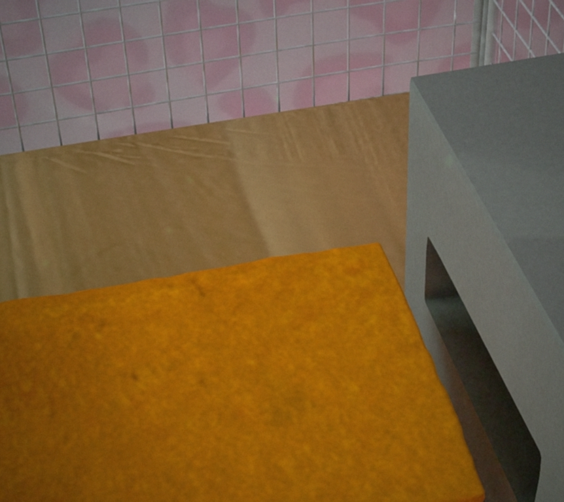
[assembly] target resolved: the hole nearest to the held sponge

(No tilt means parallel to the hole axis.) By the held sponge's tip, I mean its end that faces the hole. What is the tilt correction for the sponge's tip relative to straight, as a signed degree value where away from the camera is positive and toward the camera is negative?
-4°
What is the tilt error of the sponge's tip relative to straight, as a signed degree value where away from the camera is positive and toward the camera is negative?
+4°
